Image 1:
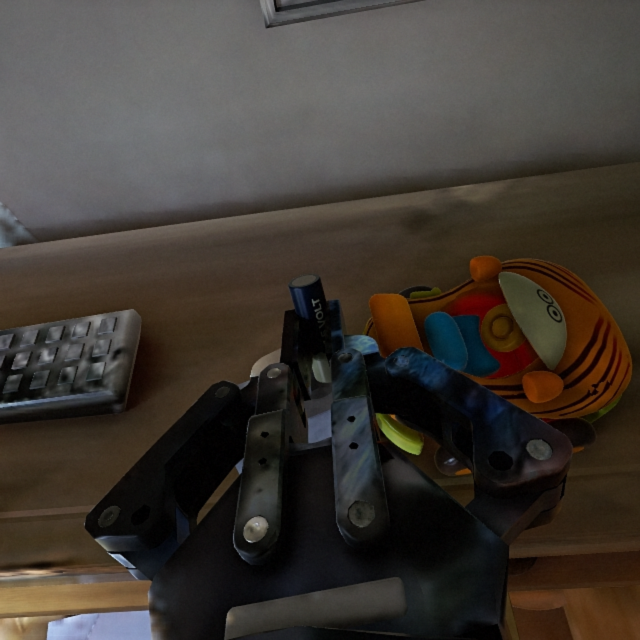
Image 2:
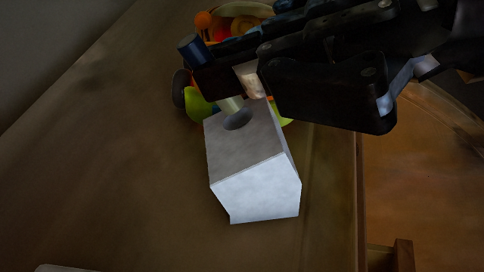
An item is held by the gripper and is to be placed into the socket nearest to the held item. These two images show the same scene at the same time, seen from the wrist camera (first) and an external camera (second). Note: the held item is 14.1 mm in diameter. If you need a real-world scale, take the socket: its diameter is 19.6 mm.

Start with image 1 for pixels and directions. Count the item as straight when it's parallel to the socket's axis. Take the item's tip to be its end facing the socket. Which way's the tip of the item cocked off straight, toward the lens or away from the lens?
Toward
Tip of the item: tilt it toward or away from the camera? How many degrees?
Away, 5°
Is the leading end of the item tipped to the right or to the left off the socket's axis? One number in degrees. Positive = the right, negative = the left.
0
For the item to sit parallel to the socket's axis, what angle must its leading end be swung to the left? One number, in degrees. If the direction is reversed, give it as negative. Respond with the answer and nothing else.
0
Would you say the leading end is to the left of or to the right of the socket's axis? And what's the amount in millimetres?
Right, 7.1 mm
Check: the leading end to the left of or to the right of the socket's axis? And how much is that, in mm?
Right, 7.1 mm
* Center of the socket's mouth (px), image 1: (317, 384)
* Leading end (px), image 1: (330, 376)
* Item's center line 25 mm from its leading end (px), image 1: (317, 331)
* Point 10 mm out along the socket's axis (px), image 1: (312, 368)
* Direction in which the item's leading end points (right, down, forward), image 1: [0.23, 0.86, 0.45]
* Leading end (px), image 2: (235, 108)
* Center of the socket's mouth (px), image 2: (238, 118)
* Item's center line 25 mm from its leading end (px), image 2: (212, 76)
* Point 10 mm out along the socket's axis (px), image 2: (230, 105)
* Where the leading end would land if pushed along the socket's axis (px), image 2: (237, 112)
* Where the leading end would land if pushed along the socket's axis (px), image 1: (331, 379)
